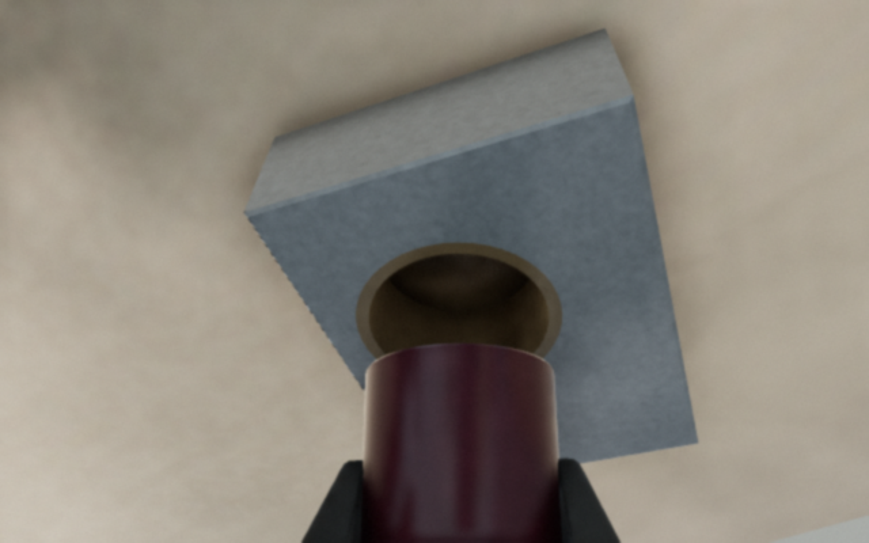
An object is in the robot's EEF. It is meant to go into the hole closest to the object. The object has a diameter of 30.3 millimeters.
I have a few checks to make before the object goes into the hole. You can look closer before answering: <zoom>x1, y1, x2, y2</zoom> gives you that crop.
<zoom>190, 63, 670, 543</zoom>
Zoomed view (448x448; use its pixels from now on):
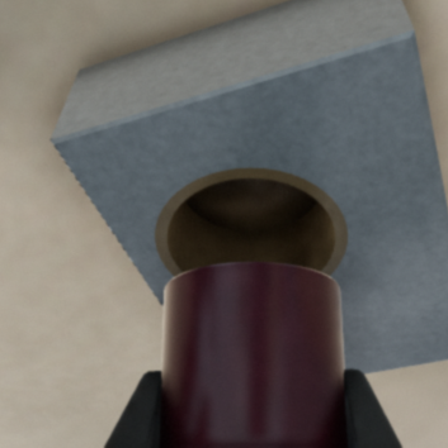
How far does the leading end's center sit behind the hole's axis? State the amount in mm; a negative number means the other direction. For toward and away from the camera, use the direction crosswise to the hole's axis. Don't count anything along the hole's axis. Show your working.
Leading end at (251, 291), hole at (250, 242)
Gap along the axis ≈ 12.6 mm
Pushed straight in, it lands at (251, 240)
Its miss has a component of 2.1 px toward the viewer
Scale that way ≈ 3.71 px/mm
Offset = 2.1 / 3.71 = 0.6 mm
Answer: -0.6
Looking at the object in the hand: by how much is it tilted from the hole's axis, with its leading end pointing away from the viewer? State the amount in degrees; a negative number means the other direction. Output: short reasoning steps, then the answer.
If it were straight, the object would be seen about 50° from end-on
It's seen about 72° from end-on
Its tail end leans 72 - 50 = 22° away from the viewer, so its leading end points toward the viewer
Answer: -22
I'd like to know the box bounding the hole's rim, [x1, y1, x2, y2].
[167, 178, 335, 297]
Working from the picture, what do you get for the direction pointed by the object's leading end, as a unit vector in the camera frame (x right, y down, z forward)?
[0.01, -0.89, 0.45]
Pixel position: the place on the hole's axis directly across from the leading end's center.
(250, 294)
